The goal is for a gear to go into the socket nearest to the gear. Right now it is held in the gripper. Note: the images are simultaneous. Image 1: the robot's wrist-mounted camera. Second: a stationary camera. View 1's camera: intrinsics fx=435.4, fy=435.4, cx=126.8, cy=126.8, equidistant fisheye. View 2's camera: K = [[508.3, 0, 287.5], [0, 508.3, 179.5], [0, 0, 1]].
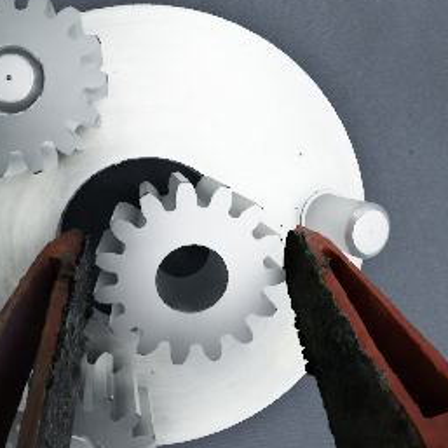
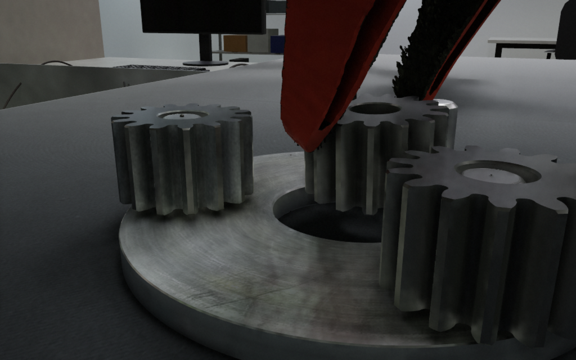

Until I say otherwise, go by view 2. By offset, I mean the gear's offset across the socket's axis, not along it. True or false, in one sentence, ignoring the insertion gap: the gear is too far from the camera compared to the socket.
True, it is too far from the camera.

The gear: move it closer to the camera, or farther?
Closer

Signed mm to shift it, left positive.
4.8 mm

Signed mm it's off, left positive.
-4.8 mm

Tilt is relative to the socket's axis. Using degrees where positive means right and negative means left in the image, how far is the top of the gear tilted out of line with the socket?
-1.6°

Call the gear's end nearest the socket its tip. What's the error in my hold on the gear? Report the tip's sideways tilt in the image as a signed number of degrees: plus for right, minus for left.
1.6°

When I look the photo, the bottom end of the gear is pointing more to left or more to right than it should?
right

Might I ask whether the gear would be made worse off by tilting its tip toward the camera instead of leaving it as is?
No

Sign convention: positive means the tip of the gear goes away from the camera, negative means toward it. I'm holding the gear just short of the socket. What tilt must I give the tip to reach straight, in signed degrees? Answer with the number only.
-3.6
